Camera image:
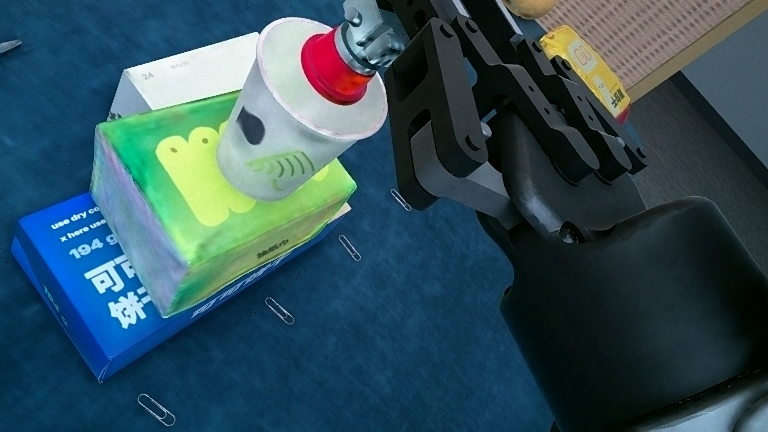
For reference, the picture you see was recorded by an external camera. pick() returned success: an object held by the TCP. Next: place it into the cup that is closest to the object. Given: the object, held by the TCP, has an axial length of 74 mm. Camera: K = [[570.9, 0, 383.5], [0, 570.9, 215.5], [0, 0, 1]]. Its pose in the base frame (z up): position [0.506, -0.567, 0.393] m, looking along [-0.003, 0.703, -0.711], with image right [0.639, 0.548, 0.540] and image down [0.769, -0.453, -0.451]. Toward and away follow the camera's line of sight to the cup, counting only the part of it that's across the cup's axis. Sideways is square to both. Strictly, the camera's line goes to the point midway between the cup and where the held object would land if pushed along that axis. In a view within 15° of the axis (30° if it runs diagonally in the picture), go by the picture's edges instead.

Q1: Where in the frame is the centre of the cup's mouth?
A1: [326, 76]

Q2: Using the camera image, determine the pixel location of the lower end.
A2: [330, 73]

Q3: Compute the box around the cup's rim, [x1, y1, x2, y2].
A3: [262, 21, 384, 134]

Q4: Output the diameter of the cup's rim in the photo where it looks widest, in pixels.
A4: 141

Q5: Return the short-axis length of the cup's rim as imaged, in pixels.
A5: 88

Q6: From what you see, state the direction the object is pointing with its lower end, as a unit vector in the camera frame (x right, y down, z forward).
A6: [-0.66, 0.36, 0.67]

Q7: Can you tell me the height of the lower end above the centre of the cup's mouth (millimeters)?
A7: 7

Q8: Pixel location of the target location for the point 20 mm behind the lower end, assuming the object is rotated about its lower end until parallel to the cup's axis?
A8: [351, 45]

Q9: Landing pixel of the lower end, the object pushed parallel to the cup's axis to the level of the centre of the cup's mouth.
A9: [323, 82]

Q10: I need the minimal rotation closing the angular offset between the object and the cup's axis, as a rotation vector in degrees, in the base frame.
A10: [3, -9, 0]

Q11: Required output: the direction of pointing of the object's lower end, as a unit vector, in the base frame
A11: [-0.15, -0.05, -0.99]

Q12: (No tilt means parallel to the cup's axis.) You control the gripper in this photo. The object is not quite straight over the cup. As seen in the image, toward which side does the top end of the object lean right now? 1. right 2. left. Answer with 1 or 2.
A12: 1

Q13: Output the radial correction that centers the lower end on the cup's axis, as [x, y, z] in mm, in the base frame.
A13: [-2.4, 4.9, 0.0]

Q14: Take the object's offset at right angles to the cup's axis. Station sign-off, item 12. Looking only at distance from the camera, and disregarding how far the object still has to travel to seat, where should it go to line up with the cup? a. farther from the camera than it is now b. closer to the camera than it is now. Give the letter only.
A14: a

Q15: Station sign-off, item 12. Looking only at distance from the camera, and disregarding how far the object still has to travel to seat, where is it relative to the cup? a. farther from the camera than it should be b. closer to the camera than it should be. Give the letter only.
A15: b

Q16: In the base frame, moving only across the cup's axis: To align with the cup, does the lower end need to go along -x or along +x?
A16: -x
